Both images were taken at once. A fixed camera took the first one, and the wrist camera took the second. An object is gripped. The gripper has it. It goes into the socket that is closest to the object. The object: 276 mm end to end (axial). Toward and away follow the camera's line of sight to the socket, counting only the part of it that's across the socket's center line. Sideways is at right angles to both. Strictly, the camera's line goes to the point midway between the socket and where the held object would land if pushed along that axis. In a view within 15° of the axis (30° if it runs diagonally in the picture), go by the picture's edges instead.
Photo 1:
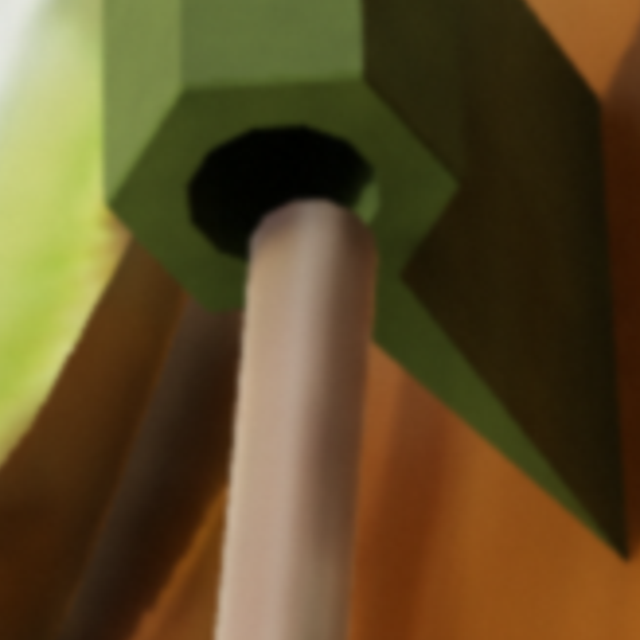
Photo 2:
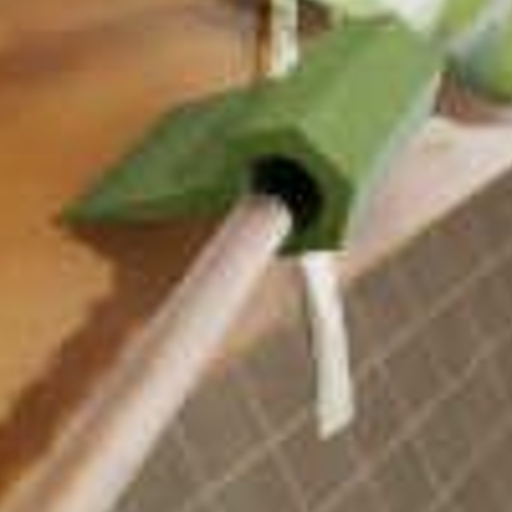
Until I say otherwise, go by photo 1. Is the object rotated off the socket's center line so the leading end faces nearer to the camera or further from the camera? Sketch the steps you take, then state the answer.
Leading end at (314, 244)
30 mm back along its center line: (289, 522)
If it were straight, that would be at (322, 542)
The difference has a component of 18.6 px nearer to the camera
At about 10.11 px/mm, that's 18.6 / 10.11 = 1.8 mm
Its tail end leans asin(1.8 / 30) = 3° that way, so its leading end points further from the camera
Answer: further
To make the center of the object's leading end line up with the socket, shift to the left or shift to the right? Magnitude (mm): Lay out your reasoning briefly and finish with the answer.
Leading end at (314, 244), socket at (283, 196)
Gap along the axis ≈ 4.3 mm
Pushed straight in, it lands at (313, 202)
Its miss has a component of 30.3 px to the right
Scale that way ≈ 13.81 px/mm
Offset = 30.3 / 13.81 = 2.2 mm
Answer: 2.2 mm left
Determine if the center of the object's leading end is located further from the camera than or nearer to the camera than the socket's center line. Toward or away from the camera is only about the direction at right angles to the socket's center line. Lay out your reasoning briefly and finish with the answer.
Photo 1: leading end at (314, 244), socket at (283, 196)
Photo 2: leading end at (264, 217), socket at (281, 195)
Let g be the gap along the axis, d the offset away from photo 1's camera, and s the offset to the right in photo 1
s ≈ 2.2 mm
In photo 1 it looks 3.5 mm out along the axis: 0.69 g + 0.73 d = 3.5
In photo 2 it looks 0.0 mm across the axis (right is positive): -0.95 d + 0.32 s = 0.0
Solving: g = 4.3 mm, d = 0.7 mm
Answer: further
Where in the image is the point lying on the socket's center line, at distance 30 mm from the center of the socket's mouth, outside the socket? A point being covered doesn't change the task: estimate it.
(290, 491)
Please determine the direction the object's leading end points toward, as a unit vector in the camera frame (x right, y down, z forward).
[0.04, -0.61, 0.79]
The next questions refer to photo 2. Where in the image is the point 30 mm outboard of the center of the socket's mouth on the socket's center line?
(204, 291)
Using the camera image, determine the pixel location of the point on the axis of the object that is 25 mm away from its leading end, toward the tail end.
(211, 292)
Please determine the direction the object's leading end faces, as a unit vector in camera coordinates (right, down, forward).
[0.27, -0.39, 0.88]
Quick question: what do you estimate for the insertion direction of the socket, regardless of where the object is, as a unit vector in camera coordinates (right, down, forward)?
[0.35, -0.43, 0.83]
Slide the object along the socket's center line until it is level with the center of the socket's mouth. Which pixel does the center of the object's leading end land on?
(274, 204)
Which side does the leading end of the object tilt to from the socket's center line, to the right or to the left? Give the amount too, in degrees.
2 degrees left
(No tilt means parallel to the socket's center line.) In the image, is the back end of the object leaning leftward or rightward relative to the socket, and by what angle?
Rightward, 2°
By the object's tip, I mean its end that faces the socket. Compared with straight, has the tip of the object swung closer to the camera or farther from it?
farther
